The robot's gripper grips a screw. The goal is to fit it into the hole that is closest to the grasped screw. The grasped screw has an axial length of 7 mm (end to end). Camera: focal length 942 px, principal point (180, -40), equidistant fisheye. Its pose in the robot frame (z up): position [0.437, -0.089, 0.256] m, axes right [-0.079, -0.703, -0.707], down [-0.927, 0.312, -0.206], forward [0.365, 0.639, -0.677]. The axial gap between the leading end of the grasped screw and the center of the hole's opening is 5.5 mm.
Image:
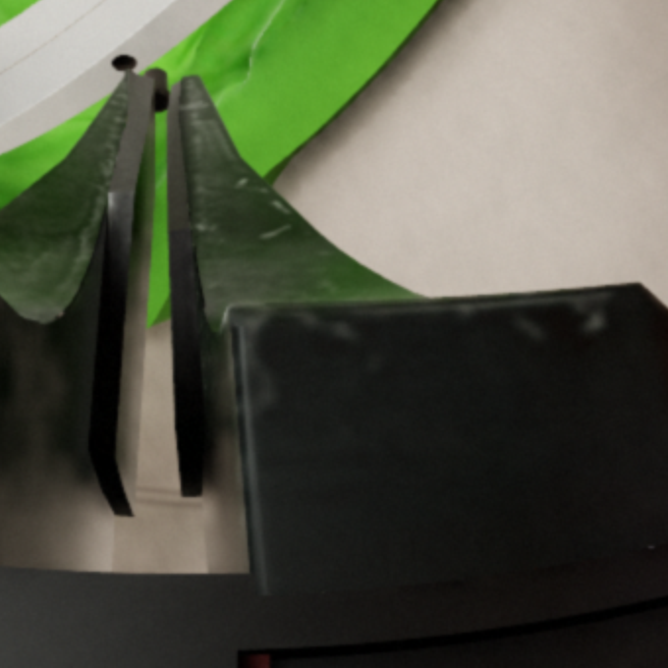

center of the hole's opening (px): (124, 63)
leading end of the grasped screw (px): (155, 77)
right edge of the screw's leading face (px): (167, 77)
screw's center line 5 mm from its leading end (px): (156, 95)
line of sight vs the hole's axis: 49.7°
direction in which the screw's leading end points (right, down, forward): [-0.05, -0.49, 0.87]
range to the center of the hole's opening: 16.5 cm
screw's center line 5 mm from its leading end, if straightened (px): (156, 100)
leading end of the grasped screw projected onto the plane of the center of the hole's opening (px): (154, 53)

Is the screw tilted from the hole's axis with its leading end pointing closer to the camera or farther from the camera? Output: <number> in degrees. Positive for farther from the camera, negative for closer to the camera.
13.9

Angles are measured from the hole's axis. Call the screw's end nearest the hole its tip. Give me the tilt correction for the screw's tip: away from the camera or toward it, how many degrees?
Toward the camera, 13.9°

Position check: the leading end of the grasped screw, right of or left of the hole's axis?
right

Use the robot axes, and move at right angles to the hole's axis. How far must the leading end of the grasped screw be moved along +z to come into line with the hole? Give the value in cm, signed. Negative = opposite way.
0.23

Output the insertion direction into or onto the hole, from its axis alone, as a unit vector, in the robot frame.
[0.91, 0.28, -0.32]

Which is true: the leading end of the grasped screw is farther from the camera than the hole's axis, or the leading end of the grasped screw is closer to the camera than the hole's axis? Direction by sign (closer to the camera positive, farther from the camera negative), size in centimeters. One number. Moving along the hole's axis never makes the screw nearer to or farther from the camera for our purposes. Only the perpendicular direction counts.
0.26

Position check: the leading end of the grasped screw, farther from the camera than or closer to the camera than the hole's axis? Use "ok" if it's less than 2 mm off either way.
closer

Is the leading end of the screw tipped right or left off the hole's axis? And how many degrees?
0.4° left

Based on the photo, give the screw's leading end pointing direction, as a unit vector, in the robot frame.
[0.78, 0.44, -0.45]

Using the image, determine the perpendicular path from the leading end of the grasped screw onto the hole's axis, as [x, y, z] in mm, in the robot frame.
[-0.8, 5.4, 2.3]
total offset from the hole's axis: 0.59 cm
